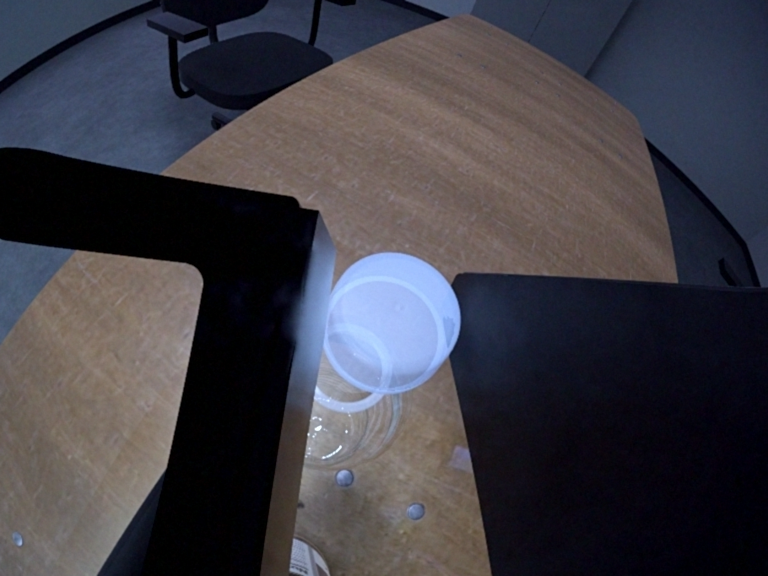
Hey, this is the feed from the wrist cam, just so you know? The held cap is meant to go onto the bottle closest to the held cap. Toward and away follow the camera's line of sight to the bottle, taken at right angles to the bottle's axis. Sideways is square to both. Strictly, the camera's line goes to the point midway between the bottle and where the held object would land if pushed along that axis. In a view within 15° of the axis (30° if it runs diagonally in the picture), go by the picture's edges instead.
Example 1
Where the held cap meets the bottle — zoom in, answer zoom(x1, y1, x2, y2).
zoom(240, 220, 490, 470)
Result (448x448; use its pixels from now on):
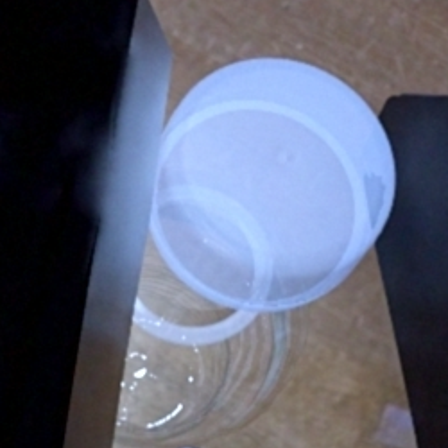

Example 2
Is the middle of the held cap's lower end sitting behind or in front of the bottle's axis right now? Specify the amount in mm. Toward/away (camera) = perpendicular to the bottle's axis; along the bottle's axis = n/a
0 mm

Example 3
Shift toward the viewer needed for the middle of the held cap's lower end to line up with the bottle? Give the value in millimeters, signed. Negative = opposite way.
0

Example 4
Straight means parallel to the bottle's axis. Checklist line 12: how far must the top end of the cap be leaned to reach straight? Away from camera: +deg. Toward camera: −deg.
4°

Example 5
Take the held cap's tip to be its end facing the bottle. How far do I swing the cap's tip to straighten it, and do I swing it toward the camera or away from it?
4°, toward the camera

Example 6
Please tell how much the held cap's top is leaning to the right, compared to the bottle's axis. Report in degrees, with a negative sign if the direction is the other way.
0

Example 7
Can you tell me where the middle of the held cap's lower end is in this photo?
x=258, y=200

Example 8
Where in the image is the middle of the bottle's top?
x=192, y=261

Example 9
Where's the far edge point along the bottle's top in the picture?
x=231, y=195

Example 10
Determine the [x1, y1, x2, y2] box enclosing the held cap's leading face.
[145, 100, 365, 312]

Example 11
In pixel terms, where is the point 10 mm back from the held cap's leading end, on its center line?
x=277, y=171

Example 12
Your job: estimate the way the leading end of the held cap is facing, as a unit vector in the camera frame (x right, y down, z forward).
[-0.21, 0.43, 0.88]

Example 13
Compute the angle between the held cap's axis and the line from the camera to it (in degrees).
22

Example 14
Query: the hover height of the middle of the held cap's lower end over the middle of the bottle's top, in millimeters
35

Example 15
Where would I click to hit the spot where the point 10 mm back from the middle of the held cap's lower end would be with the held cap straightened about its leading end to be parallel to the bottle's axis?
x=281, y=166

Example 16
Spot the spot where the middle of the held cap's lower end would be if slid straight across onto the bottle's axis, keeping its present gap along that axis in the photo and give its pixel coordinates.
x=233, y=181

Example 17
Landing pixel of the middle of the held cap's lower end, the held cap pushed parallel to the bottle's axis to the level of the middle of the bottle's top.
x=210, y=274
